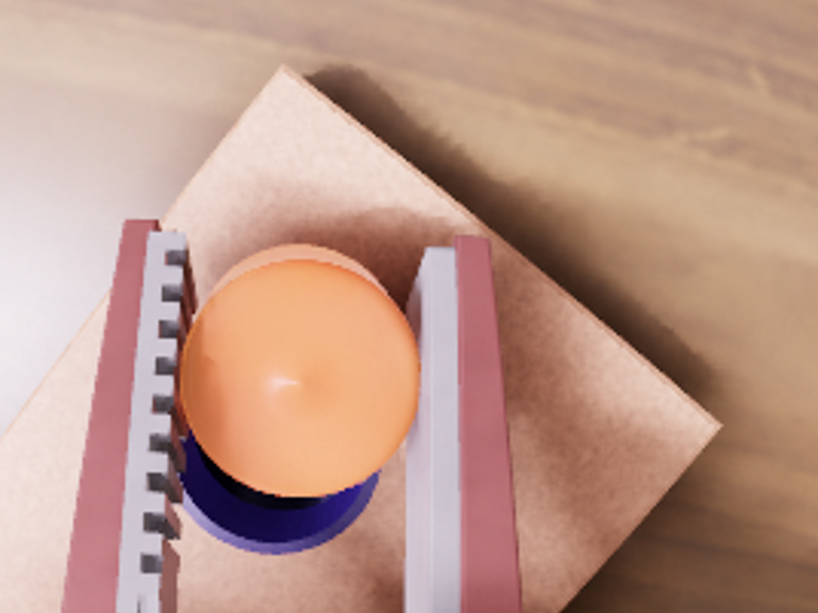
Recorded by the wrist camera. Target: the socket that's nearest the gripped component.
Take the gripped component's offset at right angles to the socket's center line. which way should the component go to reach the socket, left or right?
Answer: left
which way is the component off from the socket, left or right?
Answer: right
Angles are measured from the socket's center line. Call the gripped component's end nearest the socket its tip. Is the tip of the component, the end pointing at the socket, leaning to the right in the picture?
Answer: No
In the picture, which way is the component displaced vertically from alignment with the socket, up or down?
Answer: Up
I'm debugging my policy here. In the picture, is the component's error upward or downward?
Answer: Upward
